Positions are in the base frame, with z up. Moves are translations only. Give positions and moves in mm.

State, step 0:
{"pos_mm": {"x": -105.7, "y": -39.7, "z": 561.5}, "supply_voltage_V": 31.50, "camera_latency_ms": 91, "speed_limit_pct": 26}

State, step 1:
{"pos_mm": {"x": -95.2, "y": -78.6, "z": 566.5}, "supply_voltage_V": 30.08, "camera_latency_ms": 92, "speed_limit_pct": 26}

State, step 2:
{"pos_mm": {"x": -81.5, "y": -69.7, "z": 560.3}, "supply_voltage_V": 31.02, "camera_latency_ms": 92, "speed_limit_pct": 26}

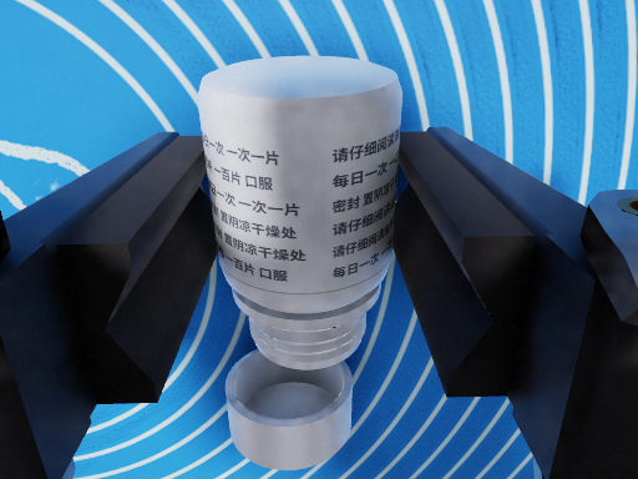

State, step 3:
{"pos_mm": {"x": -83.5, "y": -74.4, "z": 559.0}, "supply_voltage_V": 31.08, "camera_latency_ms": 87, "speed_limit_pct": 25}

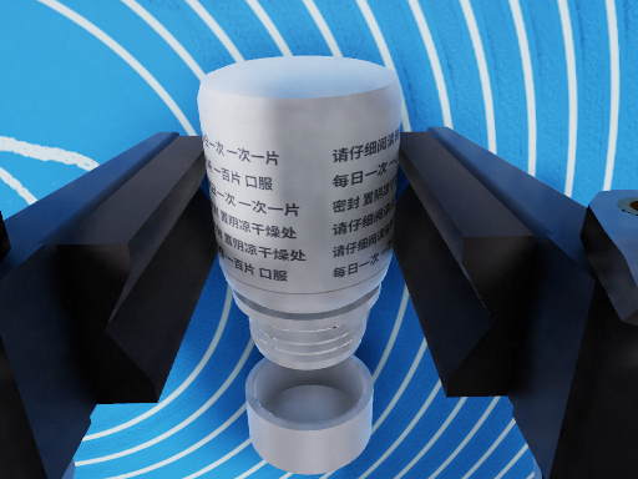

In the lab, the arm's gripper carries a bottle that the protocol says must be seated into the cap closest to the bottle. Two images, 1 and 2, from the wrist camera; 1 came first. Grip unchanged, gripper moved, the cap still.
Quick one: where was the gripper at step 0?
{"x": -105.7, "y": -39.7, "z": 561.5}
